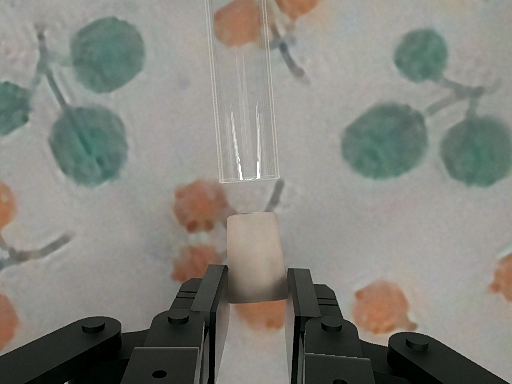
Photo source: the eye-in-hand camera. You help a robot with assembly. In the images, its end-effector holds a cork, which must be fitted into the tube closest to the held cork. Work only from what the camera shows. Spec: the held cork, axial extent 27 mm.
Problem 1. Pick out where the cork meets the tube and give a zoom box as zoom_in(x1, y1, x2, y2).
zoom_in(170, 110, 380, 320)
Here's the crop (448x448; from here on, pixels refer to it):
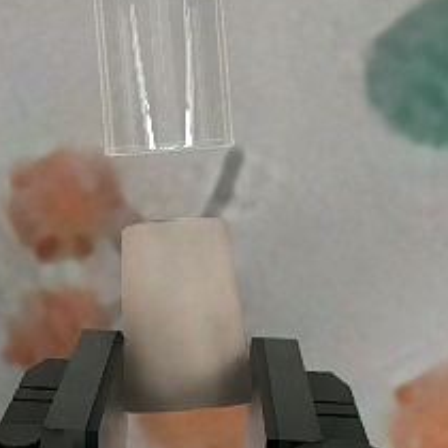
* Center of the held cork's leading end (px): [174, 224]
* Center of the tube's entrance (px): [170, 151]
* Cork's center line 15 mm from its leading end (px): [182, 324]
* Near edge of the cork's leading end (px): [174, 217]
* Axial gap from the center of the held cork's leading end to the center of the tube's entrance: 11 mm
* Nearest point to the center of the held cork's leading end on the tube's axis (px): [176, 223]
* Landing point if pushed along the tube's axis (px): [168, 151]
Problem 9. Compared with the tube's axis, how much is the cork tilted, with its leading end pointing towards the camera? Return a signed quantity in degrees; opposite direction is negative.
-11
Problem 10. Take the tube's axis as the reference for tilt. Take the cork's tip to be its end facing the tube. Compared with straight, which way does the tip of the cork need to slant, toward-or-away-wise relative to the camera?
Toward the camera
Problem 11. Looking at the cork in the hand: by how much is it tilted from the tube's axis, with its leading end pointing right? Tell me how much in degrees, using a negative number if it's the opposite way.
0
